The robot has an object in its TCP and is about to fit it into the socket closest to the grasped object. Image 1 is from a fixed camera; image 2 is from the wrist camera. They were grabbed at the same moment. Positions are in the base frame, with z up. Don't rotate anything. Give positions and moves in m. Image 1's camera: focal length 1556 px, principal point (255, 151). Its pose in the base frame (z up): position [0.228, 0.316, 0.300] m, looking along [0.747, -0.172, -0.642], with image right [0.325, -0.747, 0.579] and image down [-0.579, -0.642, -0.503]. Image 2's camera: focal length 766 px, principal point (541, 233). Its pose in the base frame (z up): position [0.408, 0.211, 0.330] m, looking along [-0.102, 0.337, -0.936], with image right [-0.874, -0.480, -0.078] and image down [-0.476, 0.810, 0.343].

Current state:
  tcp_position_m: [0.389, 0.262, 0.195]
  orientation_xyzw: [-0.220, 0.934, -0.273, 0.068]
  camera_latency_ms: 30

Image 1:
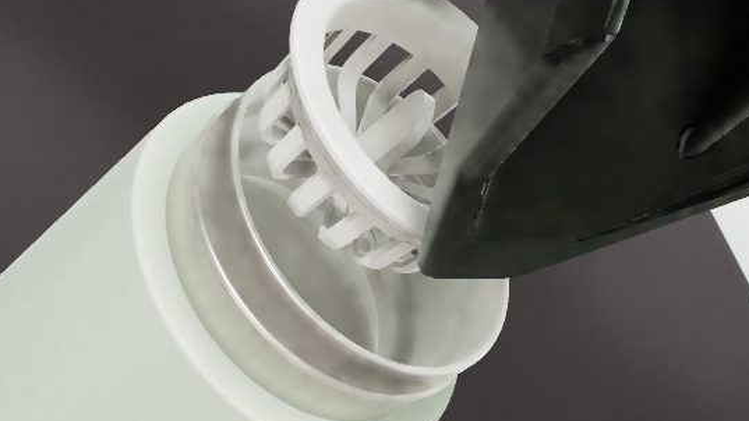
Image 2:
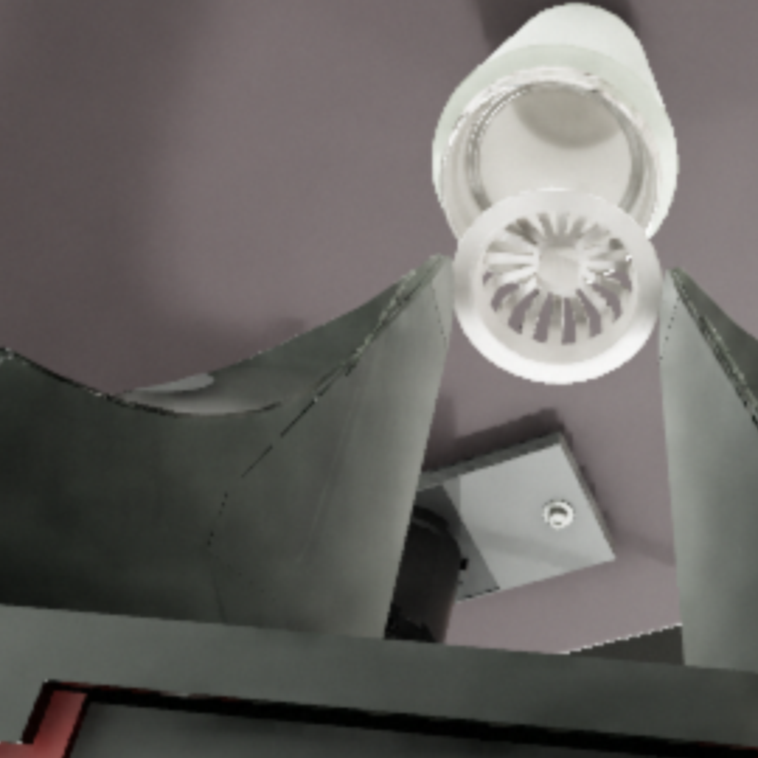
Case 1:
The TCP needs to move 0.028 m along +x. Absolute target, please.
[0.417, 0.262, 0.195]
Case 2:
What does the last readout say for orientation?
[-0.220, 0.934, -0.273, 0.068]
